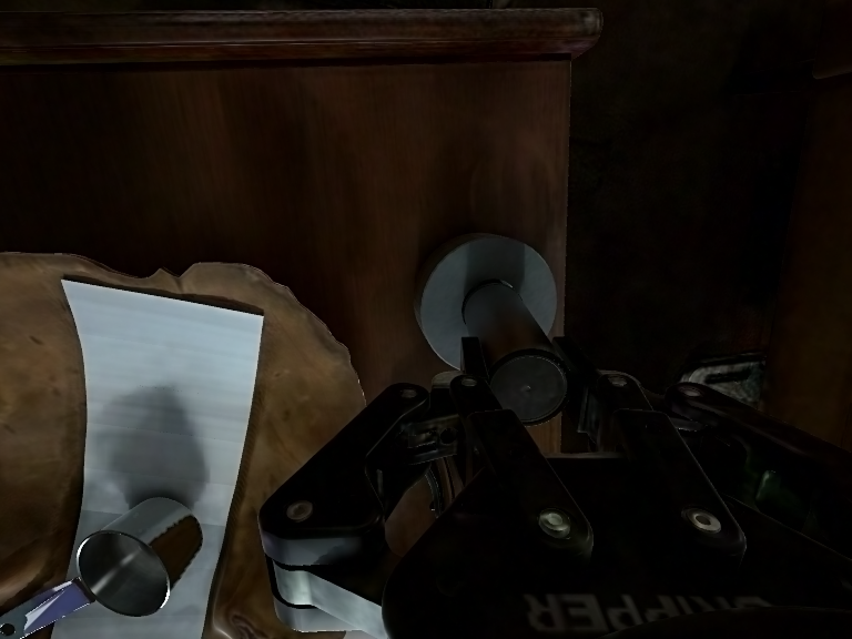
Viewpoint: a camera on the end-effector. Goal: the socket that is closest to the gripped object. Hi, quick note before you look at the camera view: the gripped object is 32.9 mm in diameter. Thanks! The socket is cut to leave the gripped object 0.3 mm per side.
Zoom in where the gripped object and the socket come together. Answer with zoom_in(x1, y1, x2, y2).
zoom_in(390, 190, 640, 440)
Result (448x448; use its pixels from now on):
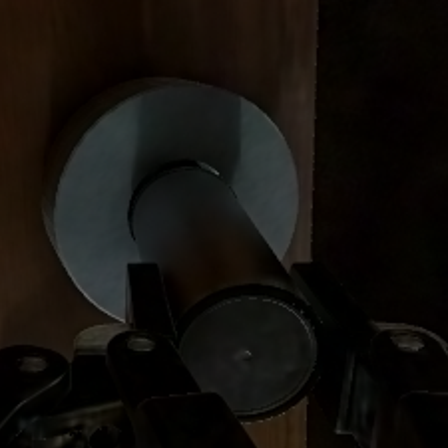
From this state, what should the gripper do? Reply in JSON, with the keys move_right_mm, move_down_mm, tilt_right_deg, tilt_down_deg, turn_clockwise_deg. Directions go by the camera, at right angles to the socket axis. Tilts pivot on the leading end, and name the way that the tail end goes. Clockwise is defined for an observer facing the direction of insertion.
{"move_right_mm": 0.7, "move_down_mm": -0.2, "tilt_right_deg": 10, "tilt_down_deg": -5, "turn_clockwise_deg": 0}
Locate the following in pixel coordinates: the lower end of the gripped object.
[184, 218]
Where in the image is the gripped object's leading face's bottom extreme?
[181, 267]
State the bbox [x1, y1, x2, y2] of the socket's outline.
[128, 159, 231, 263]
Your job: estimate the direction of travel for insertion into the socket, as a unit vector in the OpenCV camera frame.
[-0.17, -0.27, 0.95]
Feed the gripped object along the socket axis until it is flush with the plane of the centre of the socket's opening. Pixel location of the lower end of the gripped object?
[178, 213]
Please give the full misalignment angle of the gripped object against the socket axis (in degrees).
11°
